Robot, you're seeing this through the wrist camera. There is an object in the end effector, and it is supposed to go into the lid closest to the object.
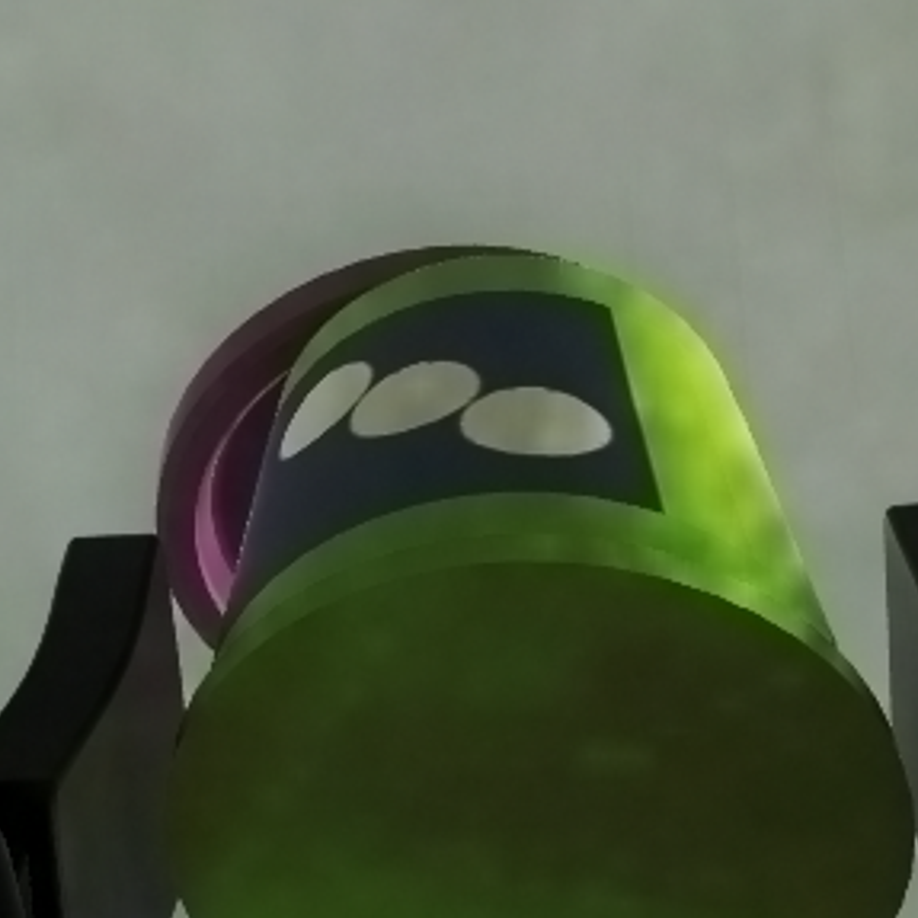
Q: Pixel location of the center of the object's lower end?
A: (503, 432)
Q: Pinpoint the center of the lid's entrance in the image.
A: (449, 522)
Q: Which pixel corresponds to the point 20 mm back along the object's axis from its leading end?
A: (504, 587)
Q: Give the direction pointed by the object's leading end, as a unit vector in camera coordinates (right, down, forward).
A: [0.09, -0.42, 0.90]
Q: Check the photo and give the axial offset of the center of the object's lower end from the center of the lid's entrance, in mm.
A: 2.3
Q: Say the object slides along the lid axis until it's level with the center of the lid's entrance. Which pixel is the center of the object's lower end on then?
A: (501, 416)
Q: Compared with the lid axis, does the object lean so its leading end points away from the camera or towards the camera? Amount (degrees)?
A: 2° away
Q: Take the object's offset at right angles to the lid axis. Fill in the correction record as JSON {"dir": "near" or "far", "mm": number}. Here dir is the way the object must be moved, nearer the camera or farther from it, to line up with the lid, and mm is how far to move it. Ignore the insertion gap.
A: {"dir": "far", "mm": 10.5}
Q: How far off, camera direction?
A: 10.5 mm too close to the camera.
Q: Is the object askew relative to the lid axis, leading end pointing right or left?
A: right
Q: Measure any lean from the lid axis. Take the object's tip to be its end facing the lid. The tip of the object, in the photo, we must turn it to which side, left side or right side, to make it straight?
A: left
